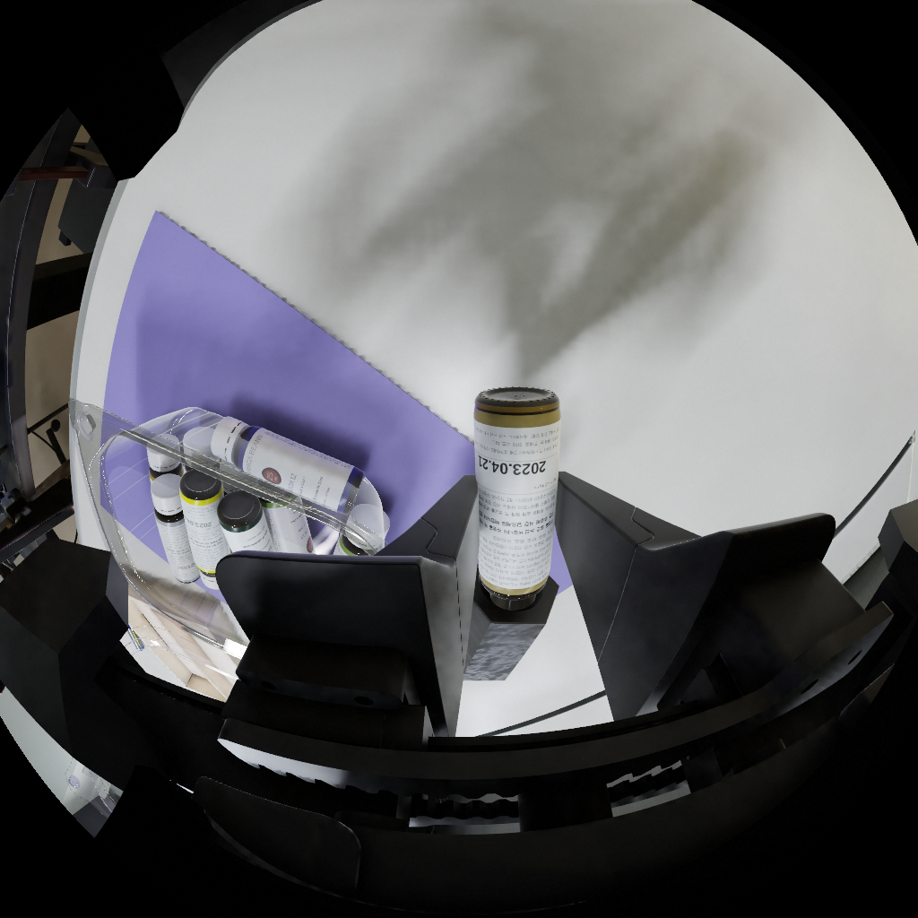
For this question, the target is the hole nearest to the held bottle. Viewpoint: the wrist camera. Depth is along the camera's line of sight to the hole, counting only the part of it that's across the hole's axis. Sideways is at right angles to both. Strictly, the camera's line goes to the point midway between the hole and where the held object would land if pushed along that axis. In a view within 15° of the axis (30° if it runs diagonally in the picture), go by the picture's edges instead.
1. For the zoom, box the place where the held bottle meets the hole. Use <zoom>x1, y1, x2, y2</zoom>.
<zoom>350, 350, 810, 810</zoom>
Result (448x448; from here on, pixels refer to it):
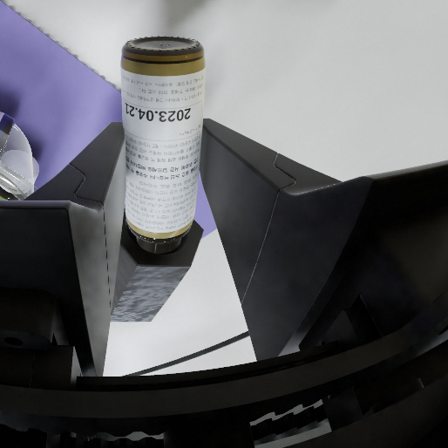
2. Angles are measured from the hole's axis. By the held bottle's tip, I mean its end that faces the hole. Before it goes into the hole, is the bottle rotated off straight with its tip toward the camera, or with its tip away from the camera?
It's rotated with its tip toward the camera.
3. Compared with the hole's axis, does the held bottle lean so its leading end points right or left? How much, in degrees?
right, 17.3°
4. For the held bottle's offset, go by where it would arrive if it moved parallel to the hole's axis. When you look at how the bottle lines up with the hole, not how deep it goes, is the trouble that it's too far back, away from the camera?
No
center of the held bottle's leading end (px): [158, 237]
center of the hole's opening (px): [157, 227]
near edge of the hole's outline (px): [145, 250]
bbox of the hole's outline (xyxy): [125, 204, 187, 254]
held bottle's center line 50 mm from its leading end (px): [162, 109]
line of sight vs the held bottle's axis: 47.0°
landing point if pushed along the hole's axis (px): [154, 245]
